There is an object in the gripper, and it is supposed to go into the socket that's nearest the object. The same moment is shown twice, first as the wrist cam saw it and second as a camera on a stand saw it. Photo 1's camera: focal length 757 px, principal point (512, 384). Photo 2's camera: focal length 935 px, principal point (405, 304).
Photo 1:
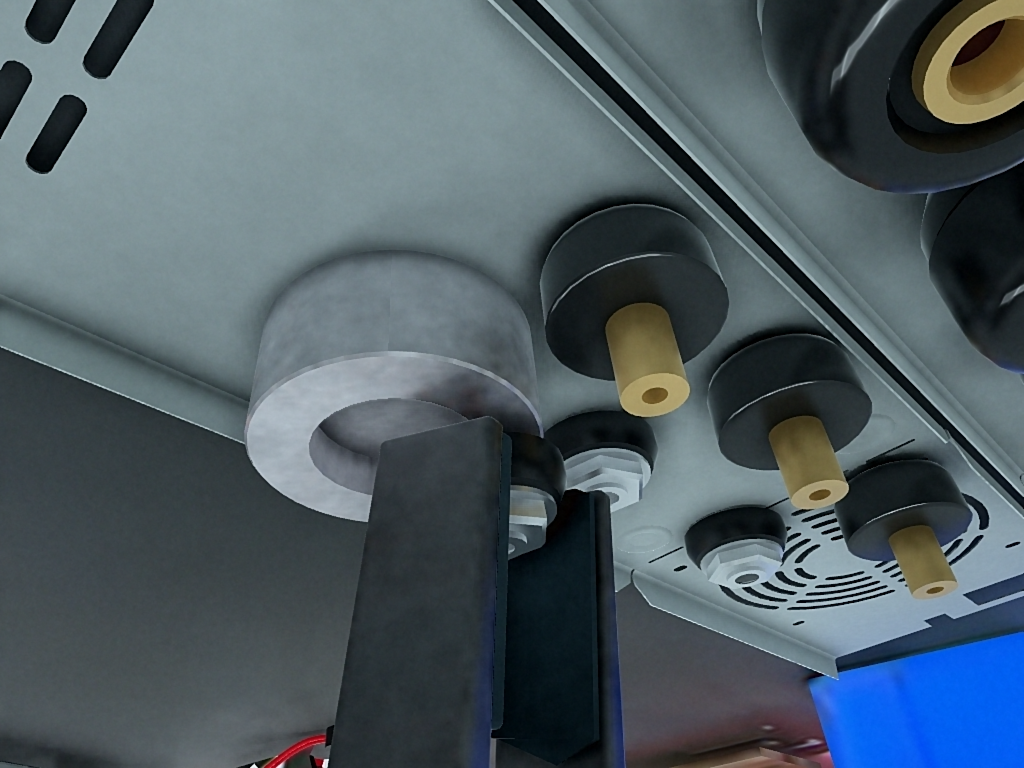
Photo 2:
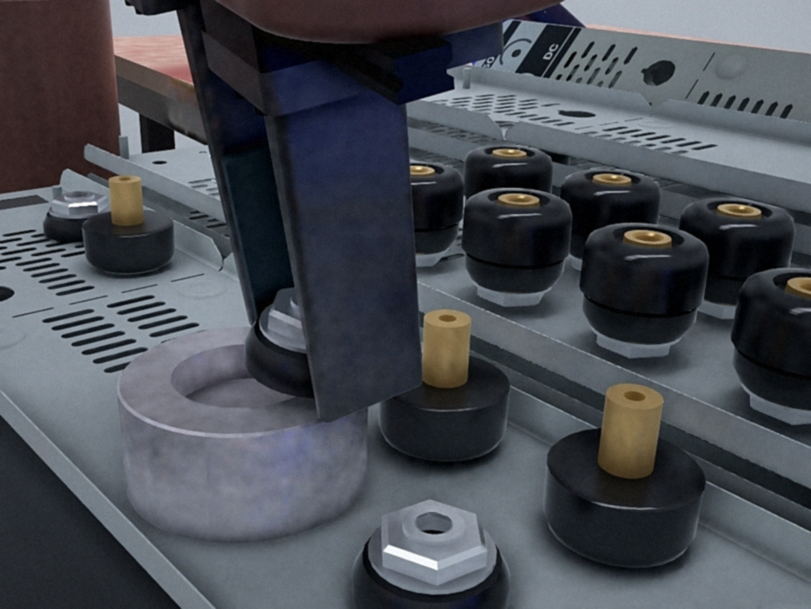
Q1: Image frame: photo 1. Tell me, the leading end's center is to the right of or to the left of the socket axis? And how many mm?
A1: right, 15.6 mm
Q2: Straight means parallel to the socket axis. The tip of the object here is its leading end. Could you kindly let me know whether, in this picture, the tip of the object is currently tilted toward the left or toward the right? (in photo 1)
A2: The tip is tilted toward the left.
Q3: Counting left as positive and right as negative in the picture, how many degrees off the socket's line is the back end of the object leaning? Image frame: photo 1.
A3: -5°
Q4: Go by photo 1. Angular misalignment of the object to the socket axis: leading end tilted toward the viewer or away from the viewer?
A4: toward
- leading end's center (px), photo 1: (483, 473)
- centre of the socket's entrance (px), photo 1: (397, 452)
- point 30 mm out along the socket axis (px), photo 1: (394, 607)
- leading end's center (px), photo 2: (313, 360)
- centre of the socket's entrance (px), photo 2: (245, 373)
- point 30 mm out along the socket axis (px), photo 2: (240, 243)
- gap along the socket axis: 4.9 mm
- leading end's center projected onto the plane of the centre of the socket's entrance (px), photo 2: (314, 380)
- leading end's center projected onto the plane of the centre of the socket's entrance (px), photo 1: (482, 451)
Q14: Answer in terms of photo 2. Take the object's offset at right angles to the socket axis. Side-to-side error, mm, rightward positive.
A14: 14.9 mm
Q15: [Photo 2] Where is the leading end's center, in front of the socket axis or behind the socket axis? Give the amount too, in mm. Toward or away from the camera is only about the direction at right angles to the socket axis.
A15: in front, 4.6 mm
